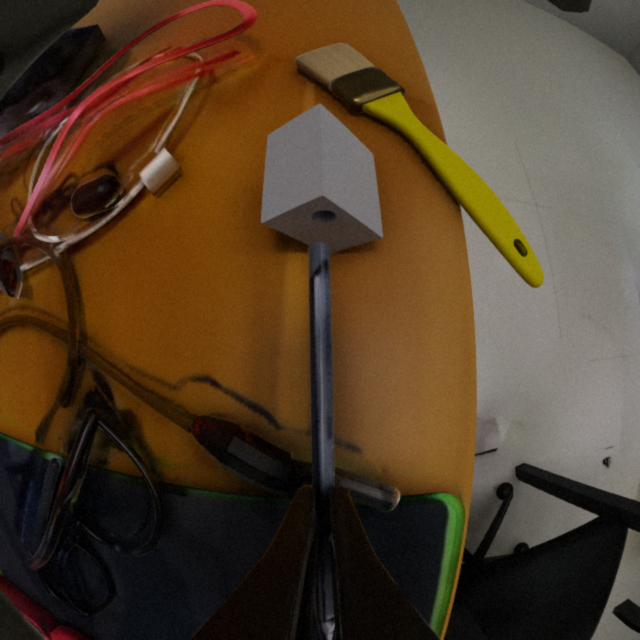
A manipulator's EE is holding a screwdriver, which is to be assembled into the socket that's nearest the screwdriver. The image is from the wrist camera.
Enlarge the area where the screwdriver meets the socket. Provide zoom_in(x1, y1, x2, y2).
zoom_in(230, 180, 380, 330)
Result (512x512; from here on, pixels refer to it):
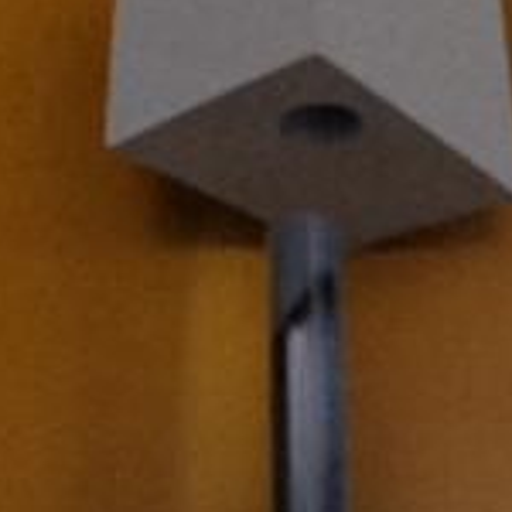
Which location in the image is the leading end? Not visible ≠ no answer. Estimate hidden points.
(303, 227)
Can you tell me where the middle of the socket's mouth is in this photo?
(321, 124)
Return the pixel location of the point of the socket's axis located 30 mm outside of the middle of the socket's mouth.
(328, 412)
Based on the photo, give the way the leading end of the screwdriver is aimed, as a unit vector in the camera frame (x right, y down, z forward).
[-0.02, -0.98, 0.19]
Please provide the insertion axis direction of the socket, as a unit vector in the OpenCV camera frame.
[-0.02, -0.98, 0.19]
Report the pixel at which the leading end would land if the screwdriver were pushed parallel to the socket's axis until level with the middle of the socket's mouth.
(302, 142)
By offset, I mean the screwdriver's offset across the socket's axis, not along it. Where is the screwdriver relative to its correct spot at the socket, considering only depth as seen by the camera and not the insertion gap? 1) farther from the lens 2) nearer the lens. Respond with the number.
1
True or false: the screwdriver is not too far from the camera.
False
